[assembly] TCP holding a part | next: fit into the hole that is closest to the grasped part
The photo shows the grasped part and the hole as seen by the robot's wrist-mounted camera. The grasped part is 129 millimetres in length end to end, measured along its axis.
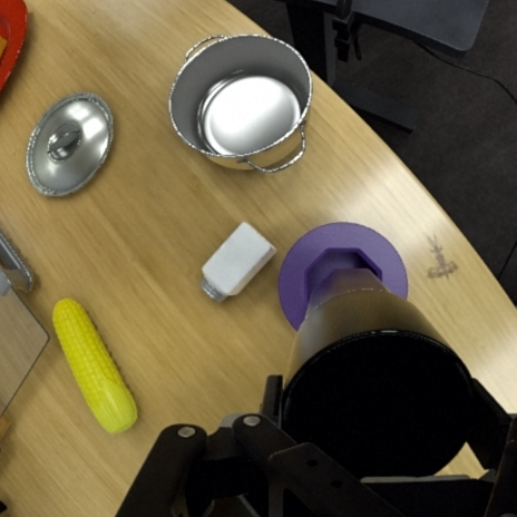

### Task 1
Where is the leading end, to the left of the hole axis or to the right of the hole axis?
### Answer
right
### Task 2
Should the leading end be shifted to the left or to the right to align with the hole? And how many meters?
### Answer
left, 0.0035 m
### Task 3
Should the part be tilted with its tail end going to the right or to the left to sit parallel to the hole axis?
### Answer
left
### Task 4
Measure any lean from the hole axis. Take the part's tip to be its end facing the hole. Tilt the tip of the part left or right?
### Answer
Right
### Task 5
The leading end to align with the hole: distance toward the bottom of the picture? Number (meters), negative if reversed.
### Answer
-0.0118
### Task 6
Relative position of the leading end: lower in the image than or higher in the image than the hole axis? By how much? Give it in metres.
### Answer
lower, 0.0118 m
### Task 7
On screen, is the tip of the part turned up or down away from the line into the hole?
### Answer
up
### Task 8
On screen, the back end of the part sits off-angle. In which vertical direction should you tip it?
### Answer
Up
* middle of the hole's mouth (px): (343, 286)
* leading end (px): (350, 305)
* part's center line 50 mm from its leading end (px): (359, 336)
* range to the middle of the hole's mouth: 31.3 cm
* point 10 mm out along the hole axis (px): (343, 286)
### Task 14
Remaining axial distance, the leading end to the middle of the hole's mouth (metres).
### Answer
Unclear when looking along the axis: probably 0.0380 to 0.0710 m. A side view would settle it.
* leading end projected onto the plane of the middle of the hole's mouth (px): (347, 302)
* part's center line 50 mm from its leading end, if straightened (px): (355, 310)
